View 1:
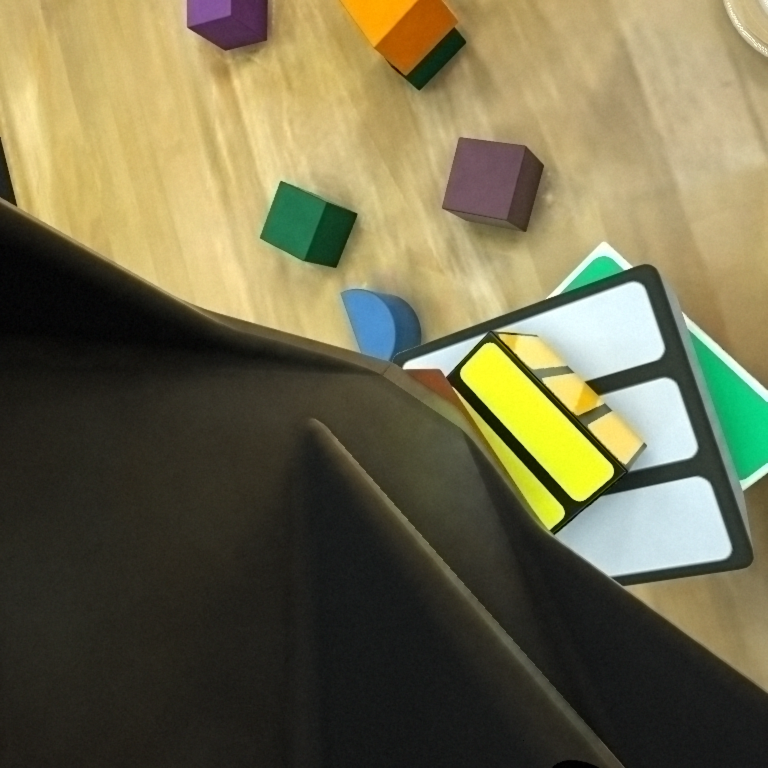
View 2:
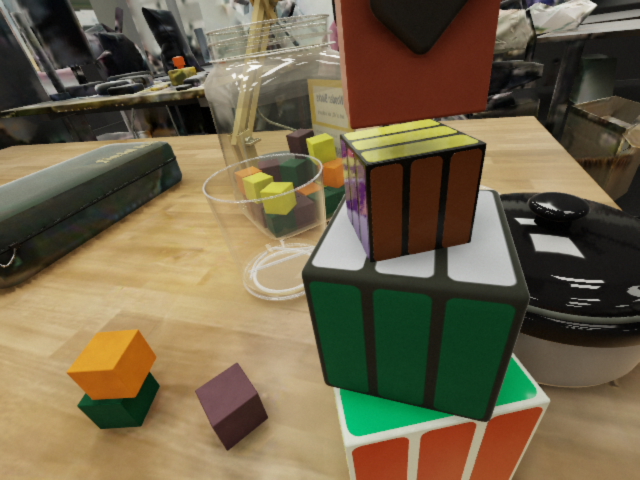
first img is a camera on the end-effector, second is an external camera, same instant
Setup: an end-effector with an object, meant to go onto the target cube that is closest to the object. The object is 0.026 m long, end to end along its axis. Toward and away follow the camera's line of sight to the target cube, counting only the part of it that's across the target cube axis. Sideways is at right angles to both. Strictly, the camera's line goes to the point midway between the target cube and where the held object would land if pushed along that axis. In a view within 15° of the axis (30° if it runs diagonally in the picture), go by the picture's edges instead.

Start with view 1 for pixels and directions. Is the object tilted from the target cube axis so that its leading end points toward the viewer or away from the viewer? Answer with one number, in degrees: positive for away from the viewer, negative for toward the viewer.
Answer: 1

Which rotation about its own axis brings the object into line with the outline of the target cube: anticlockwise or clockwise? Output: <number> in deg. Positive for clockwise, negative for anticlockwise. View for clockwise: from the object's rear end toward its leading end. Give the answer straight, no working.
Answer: -9

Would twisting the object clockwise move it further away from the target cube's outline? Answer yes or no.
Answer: Yes

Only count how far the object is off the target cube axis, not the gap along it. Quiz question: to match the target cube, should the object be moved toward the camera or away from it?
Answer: Toward it

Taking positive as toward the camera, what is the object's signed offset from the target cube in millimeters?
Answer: -8.2 mm

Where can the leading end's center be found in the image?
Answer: [420, 487]

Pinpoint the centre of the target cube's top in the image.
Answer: [489, 461]

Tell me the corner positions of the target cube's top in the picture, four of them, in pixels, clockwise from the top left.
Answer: [489, 328], [629, 472], [488, 591], [373, 452]

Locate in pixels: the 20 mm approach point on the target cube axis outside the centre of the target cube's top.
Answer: [438, 485]

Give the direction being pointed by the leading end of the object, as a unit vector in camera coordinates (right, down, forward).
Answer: [0.45, -0.03, 0.89]

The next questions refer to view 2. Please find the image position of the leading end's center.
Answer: [403, 109]

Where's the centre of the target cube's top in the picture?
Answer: [403, 137]

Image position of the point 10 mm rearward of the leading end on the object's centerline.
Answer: [403, 59]

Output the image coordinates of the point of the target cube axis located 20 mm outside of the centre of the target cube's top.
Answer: [404, 48]

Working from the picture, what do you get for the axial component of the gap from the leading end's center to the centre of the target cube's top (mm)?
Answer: 8.6

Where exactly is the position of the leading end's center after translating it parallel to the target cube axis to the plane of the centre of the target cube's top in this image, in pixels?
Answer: [402, 147]

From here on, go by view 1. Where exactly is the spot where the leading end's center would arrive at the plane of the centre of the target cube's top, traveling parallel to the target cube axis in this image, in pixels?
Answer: [443, 477]
